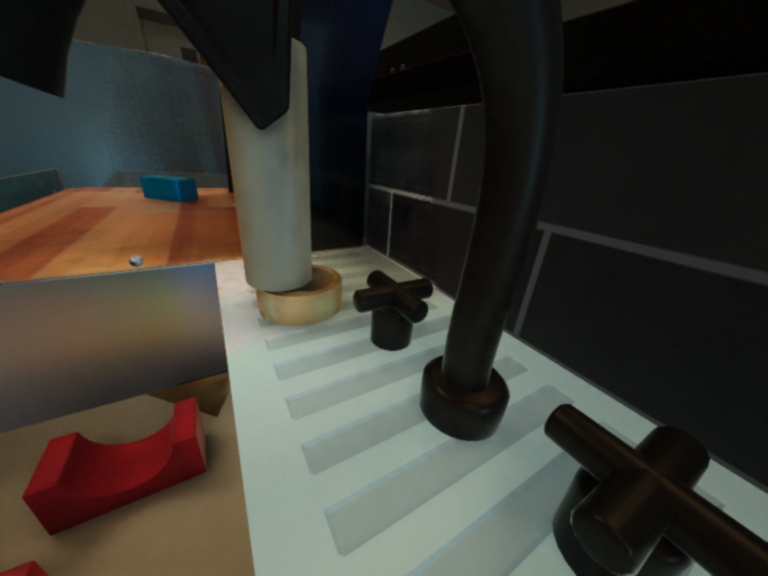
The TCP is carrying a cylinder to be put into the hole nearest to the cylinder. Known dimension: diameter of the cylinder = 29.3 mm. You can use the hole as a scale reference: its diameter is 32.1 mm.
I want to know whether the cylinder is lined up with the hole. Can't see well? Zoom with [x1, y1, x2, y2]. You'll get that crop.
[100, 60, 360, 320]
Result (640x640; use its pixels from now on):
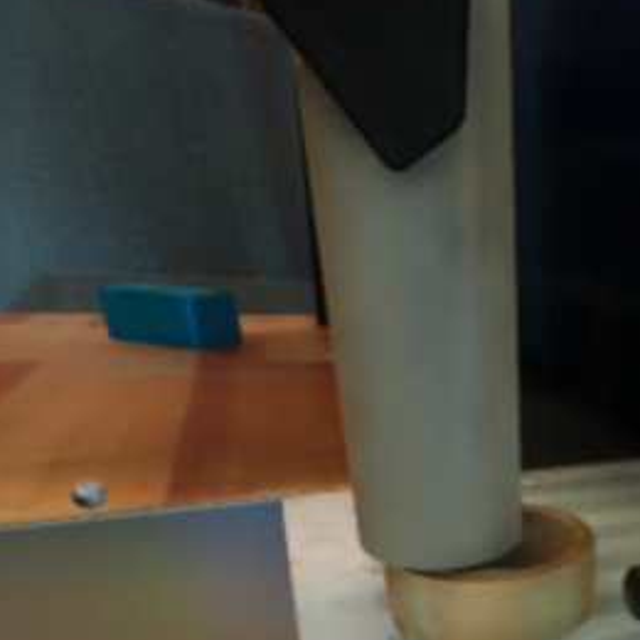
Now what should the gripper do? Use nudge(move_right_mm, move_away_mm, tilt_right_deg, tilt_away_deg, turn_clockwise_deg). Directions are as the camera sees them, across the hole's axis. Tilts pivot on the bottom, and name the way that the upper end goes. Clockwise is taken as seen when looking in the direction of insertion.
nudge(9.1, 1.8, -1, 1, 0)
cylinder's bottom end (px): x=443, y=537
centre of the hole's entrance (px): x=492, y=537
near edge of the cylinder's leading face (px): x=443, y=571
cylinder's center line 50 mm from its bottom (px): x=421, y=254
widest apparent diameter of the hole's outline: 169 px
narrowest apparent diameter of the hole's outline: 65 px
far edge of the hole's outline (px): x=488, y=507
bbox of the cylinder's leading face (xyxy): [359, 508, 522, 572]
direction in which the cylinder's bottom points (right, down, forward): [-0.09, 0.89, 0.44]
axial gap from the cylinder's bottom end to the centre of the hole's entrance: 1.4 mm
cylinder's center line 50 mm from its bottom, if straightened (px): x=416, y=254
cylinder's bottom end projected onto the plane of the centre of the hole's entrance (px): x=444, y=543
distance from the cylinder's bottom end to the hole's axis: 9.3 mm
